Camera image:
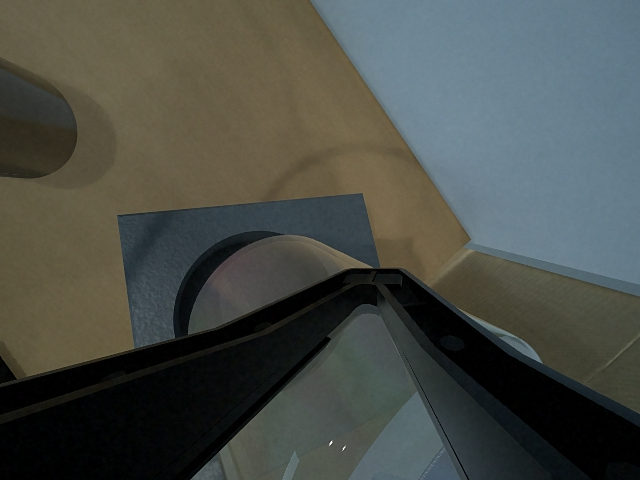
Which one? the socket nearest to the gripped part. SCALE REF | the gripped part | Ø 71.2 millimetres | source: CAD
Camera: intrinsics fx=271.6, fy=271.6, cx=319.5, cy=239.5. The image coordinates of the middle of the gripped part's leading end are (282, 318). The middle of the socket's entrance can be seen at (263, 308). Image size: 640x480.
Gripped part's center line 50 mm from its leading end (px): (356, 402)
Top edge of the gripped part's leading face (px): (298, 235)
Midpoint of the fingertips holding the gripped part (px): (390, 396)
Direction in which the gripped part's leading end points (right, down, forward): [-0.51, -0.20, 0.84]
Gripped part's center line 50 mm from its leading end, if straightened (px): (334, 331)
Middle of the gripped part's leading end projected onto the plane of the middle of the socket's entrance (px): (272, 315)
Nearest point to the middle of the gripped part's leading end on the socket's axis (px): (272, 310)
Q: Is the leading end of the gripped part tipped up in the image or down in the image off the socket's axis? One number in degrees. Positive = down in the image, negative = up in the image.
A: -22
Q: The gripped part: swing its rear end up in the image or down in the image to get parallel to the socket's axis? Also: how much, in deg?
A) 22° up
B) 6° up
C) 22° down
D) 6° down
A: A
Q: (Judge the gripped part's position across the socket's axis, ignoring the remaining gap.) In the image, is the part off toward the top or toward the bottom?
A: Bottom
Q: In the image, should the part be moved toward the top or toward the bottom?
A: Top
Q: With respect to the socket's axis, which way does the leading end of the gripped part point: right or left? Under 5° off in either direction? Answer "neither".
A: Left
